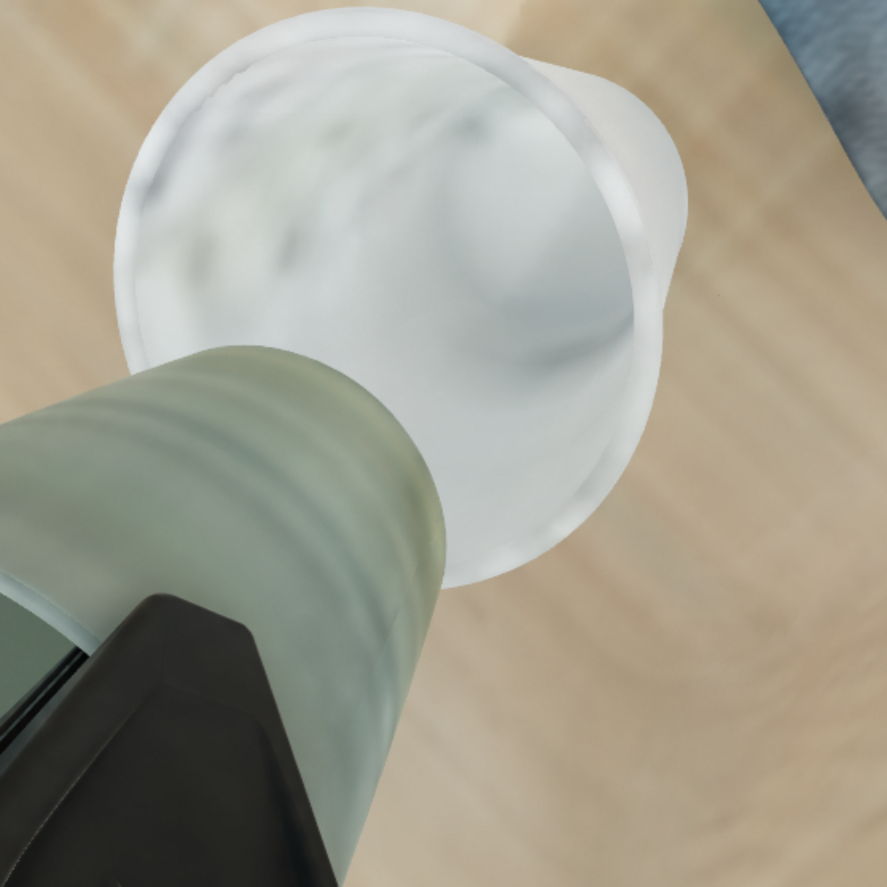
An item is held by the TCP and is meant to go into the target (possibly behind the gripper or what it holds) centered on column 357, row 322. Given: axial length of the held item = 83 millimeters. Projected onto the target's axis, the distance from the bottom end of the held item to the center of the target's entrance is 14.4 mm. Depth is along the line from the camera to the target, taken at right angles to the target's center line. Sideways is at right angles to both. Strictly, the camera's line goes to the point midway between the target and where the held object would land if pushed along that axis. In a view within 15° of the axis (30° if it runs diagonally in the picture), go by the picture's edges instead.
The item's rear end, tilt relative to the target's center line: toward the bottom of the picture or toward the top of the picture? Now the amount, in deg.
5 degrees down

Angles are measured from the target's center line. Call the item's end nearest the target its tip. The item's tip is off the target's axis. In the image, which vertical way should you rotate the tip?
Down

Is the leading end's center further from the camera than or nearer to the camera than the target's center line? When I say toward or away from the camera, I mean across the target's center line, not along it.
Further

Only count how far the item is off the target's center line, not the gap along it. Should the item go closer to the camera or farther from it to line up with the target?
Closer

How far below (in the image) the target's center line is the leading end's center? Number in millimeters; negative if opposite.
16.8

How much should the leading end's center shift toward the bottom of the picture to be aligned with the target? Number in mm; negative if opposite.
-16.8
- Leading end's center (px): (279, 510)
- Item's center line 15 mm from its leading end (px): (235, 556)
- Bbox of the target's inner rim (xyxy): [127, 33, 635, 573]
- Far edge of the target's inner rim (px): (178, 449)
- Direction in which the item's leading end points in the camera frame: [0.42, -0.43, 0.80]
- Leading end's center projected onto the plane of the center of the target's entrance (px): (321, 478)
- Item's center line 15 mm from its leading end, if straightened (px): (230, 548)
